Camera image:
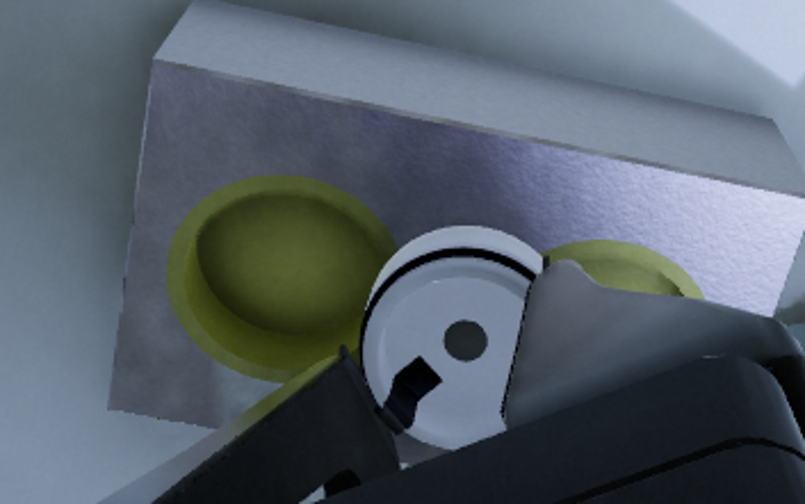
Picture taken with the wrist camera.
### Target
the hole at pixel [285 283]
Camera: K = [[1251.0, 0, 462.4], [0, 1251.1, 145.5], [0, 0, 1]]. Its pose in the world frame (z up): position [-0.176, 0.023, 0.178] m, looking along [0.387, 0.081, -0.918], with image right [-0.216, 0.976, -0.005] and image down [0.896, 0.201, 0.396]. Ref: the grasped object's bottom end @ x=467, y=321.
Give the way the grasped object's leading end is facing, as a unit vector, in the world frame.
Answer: [0.17, 0.08, -0.98]

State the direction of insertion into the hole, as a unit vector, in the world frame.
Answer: [0.00, 0.00, -1.00]

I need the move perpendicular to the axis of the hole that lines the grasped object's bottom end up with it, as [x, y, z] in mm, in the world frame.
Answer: [2.8, -25.0, 0.0]

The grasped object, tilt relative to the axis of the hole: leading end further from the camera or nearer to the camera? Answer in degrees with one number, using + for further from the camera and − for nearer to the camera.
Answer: 10

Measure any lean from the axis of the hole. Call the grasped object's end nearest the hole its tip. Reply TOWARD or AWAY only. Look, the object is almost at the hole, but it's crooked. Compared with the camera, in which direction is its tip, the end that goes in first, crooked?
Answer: AWAY

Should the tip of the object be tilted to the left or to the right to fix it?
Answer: The tip should be tilted to the left.
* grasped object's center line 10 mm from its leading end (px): x=464, y=349
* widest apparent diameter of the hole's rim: 206 px
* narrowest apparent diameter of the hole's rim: 177 px
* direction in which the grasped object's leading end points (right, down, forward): [0.05, -0.22, 0.97]
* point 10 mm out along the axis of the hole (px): x=275, y=321
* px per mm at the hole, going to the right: 7.3
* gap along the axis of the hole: 5.4 mm
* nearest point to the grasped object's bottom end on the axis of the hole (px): x=280, y=303
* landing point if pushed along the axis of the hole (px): x=468, y=300
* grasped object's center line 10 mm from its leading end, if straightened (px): x=467, y=362
